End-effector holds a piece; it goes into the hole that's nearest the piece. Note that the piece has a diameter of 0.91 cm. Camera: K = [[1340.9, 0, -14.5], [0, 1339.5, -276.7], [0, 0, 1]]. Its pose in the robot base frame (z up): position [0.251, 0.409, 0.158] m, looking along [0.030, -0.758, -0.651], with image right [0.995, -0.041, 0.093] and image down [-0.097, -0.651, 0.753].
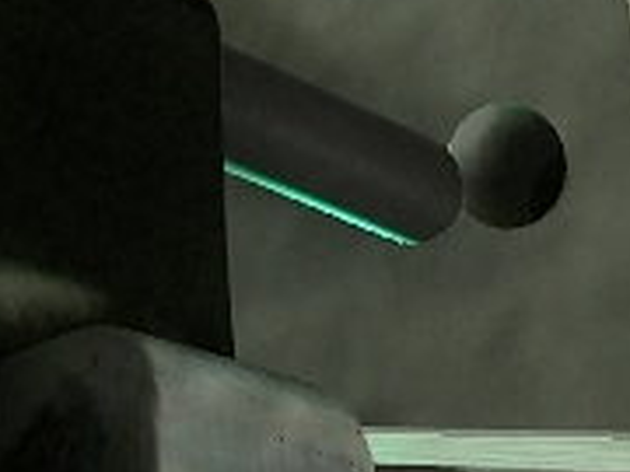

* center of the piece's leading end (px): (432, 196)
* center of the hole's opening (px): (504, 164)
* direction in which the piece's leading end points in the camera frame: [0.80, 0.43, 0.40]
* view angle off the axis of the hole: 27°
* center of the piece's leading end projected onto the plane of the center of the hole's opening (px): (459, 208)
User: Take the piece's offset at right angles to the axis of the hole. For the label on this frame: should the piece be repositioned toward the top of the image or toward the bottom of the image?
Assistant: Top
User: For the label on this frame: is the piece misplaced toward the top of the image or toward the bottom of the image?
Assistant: Bottom
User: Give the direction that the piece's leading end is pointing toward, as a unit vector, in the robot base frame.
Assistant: [0.77, -0.62, 0.14]
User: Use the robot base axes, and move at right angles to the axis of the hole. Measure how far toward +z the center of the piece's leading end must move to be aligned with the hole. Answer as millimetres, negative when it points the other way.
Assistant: -2.2
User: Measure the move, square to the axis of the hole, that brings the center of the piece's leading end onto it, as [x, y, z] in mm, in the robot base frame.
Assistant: [4.0, 3.4, -2.2]
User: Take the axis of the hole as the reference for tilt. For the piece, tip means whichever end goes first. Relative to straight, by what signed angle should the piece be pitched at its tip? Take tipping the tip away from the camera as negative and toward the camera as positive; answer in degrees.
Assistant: -13°
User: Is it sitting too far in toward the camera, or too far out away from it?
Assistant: Too far out away from it
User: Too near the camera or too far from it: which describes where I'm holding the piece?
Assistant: Too far from it.
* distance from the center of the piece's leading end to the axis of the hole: 5.7 mm
